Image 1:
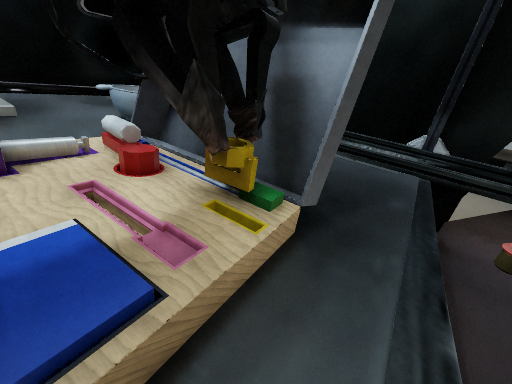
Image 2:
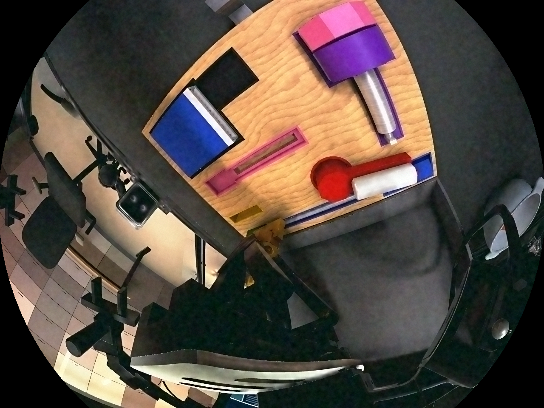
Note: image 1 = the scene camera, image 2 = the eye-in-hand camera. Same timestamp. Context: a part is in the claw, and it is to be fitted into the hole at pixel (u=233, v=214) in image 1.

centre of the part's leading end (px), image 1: [228, 182]
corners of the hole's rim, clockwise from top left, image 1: [204, 205], [215, 200], [264, 224], [255, 231]
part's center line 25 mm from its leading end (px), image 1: [231, 146]
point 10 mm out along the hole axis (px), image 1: [235, 200]
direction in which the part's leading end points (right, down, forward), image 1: [-0.14, 0.88, 0.44]
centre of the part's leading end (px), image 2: [268, 226]
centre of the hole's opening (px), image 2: [245, 214]
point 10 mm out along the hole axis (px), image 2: [242, 221]
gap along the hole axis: 10 mm
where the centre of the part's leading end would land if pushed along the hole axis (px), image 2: [270, 219]
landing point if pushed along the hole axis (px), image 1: [226, 195]
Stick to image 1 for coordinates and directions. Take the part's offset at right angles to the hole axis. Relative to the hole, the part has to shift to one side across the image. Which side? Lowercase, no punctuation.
right
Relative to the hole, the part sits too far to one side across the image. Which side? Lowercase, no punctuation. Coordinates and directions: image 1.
left
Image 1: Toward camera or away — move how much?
25 mm toward the camera.
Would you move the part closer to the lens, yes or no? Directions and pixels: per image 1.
Yes
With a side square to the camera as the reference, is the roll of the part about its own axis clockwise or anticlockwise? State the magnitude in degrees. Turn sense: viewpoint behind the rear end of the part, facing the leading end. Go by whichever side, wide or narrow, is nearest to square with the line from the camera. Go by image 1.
clockwise, 31°
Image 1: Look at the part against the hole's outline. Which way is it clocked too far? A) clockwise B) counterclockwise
B
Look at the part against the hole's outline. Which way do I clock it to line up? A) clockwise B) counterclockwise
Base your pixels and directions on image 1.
A
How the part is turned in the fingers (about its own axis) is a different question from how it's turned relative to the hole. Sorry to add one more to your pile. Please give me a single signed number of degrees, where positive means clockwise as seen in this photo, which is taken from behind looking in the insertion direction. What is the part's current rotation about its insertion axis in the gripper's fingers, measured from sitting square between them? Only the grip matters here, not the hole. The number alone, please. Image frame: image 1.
-5
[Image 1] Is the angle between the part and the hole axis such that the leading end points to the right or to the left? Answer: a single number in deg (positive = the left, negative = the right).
0
